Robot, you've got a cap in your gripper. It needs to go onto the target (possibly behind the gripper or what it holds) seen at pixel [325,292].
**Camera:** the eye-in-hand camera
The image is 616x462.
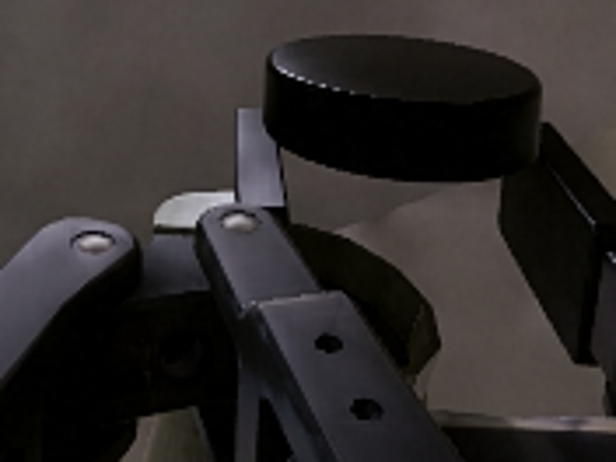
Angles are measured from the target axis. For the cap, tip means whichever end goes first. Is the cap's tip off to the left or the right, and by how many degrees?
The right, 14.2°
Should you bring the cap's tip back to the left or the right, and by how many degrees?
The left, 14.2°
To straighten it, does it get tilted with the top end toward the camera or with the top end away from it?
Top toward
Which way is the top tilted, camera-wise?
Away from the camera.
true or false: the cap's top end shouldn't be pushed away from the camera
true
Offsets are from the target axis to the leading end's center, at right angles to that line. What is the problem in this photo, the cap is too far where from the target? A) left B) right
B
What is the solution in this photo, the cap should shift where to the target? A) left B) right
A
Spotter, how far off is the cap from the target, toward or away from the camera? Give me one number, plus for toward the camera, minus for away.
-9.6 mm
